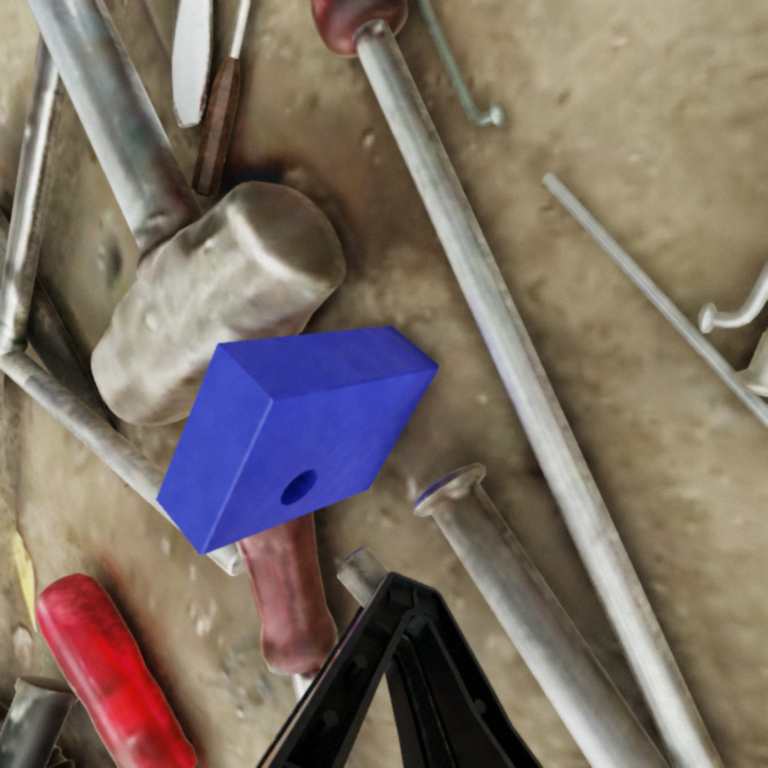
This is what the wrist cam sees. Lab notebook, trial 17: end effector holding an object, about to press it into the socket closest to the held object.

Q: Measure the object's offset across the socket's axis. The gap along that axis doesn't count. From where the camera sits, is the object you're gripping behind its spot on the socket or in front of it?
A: Behind
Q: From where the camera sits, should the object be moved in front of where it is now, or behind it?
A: in front
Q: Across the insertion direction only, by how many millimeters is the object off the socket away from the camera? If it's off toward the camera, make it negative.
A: +2.5 mm
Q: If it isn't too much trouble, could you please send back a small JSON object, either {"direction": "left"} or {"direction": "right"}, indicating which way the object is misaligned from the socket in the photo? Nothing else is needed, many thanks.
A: {"direction": "left"}
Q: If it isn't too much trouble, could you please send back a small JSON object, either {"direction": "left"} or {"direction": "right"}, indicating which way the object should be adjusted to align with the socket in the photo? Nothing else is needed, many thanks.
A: {"direction": "right"}
